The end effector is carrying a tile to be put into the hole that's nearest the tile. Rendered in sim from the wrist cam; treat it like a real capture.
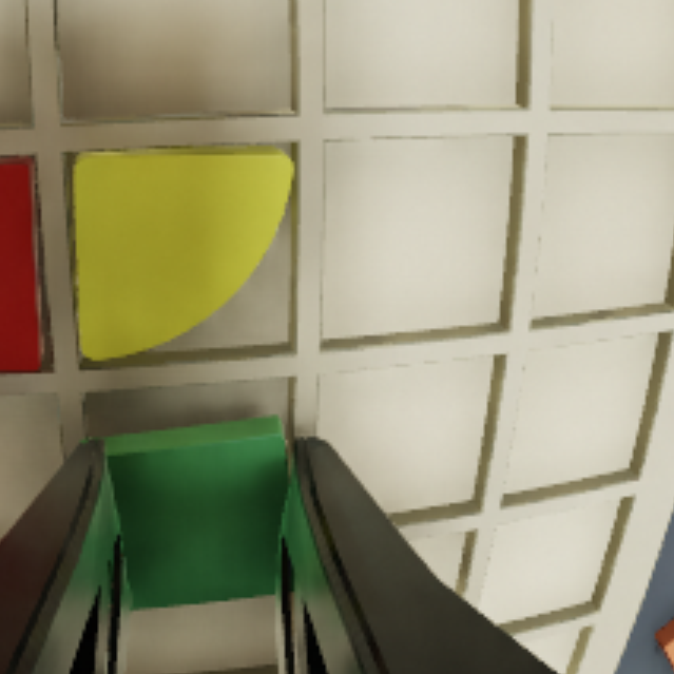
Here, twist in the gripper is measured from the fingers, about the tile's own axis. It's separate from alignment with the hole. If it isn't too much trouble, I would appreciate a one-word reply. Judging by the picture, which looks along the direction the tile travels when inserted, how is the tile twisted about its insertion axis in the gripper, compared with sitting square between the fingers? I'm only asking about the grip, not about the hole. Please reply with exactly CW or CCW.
CCW
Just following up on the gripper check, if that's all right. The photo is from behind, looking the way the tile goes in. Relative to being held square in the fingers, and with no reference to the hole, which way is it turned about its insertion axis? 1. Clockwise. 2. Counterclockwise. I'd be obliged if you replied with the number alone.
2
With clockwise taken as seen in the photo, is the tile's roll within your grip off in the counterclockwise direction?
Yes
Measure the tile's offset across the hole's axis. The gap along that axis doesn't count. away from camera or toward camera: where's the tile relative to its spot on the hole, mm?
away from camera, 3.2 mm
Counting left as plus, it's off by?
0.8 mm
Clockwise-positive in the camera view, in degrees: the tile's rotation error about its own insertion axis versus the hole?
-7°
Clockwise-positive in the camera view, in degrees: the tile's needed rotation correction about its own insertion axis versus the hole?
7°
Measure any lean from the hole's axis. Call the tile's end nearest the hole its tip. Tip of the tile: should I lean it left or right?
Left.
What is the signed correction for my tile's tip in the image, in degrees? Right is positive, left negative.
-6°
